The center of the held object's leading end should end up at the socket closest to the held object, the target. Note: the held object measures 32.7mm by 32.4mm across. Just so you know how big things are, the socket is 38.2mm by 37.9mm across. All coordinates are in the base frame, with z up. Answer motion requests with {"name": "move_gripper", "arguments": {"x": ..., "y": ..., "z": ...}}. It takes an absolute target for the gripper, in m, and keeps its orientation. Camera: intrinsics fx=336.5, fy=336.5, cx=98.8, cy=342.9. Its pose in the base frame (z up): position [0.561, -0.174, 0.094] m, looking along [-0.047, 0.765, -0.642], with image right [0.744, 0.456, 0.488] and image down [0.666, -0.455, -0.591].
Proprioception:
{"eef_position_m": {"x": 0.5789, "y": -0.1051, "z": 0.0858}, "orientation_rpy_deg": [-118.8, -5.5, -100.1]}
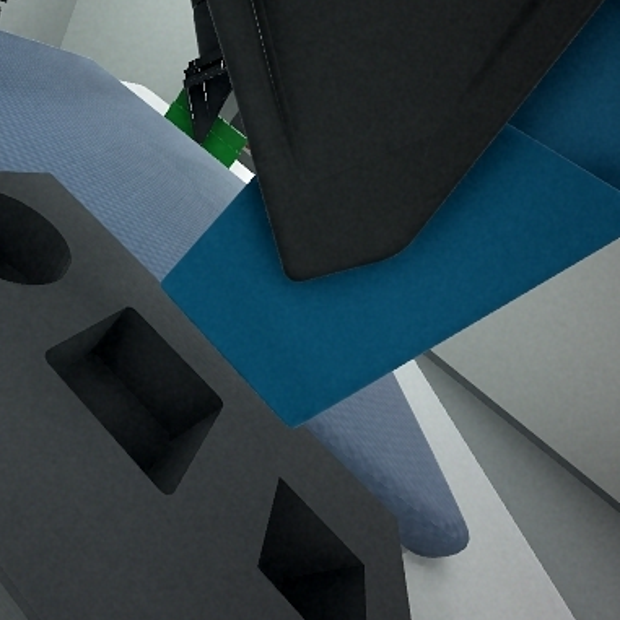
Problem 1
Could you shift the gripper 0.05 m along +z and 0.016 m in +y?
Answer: {"name": "move_gripper", "arguments": {"x": 0.5789, "y": -0.0891, "z": 0.1358}}

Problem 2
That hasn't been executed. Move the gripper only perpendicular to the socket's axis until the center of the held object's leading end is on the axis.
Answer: {"name": "move_gripper", "arguments": {"x": 0.5718, "y": -0.1087, "z": 0.0858}}
